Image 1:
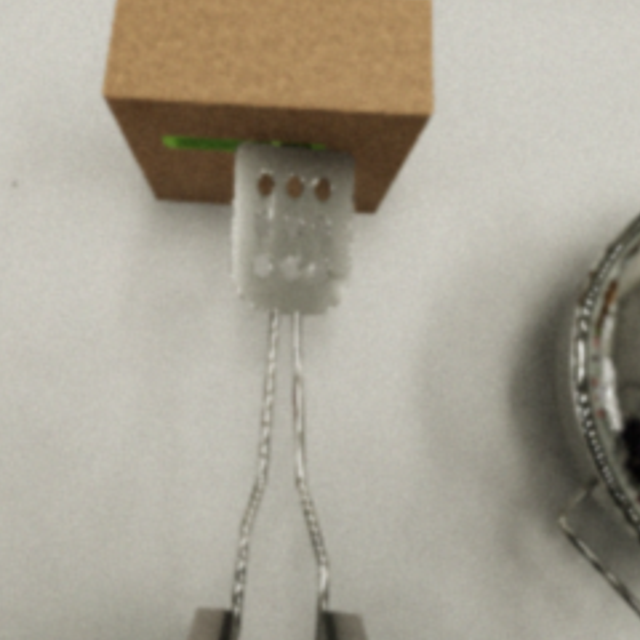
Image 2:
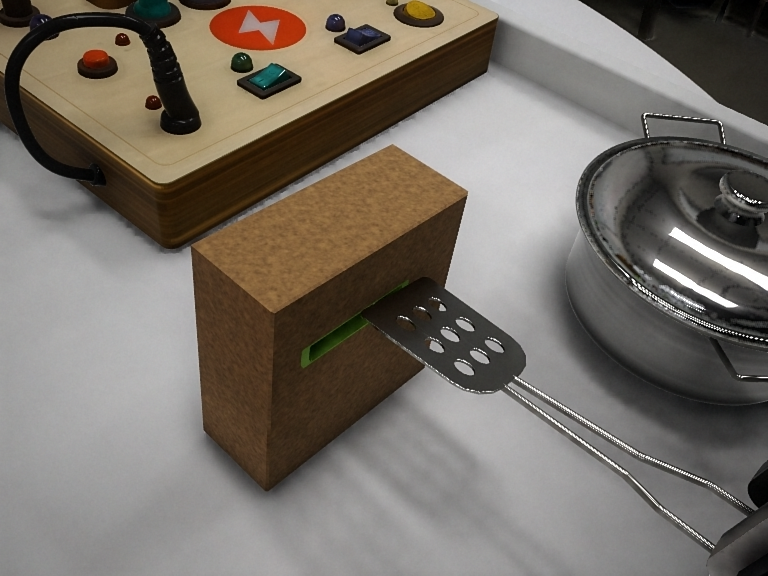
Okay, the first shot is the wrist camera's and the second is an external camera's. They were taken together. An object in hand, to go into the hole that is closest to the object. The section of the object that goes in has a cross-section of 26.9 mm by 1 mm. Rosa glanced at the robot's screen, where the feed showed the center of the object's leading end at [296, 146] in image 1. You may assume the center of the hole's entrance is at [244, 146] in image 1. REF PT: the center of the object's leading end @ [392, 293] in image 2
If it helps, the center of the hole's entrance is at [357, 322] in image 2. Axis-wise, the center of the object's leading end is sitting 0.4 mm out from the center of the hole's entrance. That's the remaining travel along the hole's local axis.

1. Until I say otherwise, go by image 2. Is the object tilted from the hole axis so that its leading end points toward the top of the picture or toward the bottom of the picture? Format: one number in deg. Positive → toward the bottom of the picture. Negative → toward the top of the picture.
0.7
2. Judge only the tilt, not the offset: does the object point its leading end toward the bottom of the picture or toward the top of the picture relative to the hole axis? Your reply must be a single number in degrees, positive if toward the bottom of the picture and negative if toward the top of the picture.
0.7
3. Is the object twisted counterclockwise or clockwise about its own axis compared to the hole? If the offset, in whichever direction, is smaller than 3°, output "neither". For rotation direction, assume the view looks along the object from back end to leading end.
clockwise
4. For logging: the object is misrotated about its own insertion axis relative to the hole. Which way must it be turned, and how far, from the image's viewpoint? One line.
counterclockwise 8.0 degrees
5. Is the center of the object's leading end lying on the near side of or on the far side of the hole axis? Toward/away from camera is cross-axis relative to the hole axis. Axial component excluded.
far side
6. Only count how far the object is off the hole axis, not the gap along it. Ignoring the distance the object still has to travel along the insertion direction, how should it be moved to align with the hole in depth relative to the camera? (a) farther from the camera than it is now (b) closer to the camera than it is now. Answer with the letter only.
b
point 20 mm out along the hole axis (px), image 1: [237, 231]
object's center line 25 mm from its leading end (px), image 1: [291, 255]
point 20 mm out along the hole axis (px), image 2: [418, 370]
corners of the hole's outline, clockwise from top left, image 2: [309, 346], [402, 284], [399, 301], [308, 363]
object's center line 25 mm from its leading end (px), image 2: [470, 350]
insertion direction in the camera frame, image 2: [-0.73, -0.54, 0.43]
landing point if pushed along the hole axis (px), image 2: [391, 292]
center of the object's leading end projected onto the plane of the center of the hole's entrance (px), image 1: [296, 144]
